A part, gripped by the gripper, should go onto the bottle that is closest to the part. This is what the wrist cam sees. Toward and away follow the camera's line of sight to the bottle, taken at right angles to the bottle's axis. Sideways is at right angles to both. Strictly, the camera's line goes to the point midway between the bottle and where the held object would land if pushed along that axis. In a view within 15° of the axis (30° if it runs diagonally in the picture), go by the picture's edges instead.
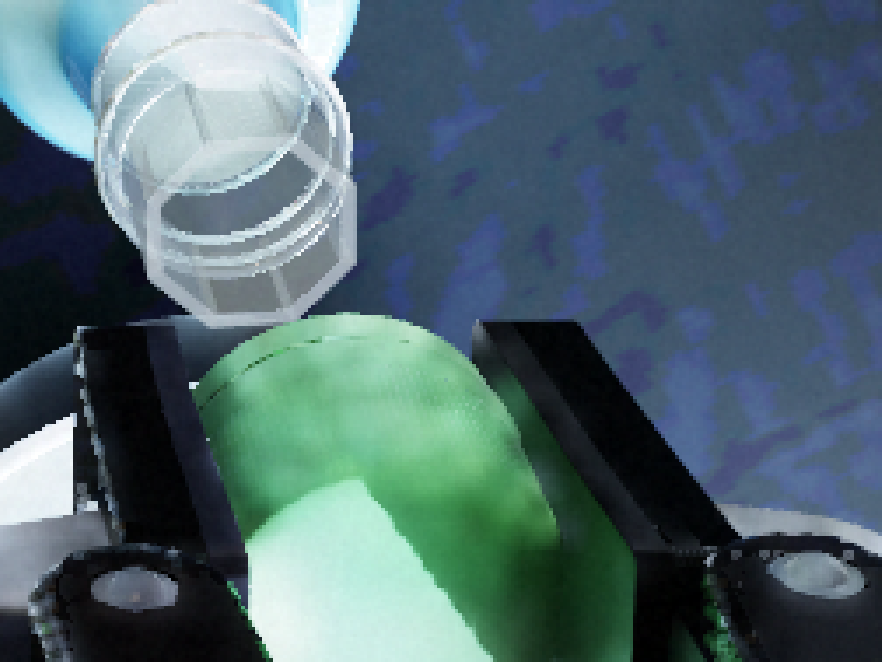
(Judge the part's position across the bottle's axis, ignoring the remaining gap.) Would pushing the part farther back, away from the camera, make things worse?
No

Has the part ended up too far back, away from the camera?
No

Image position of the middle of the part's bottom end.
[333, 460]

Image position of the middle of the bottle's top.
[251, 232]

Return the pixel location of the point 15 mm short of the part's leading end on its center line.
[375, 584]

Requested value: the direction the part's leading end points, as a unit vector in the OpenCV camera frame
[-0.01, -0.40, 0.91]

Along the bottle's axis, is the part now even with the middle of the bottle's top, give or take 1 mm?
No

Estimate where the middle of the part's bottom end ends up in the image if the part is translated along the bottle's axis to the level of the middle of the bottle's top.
[239, 199]
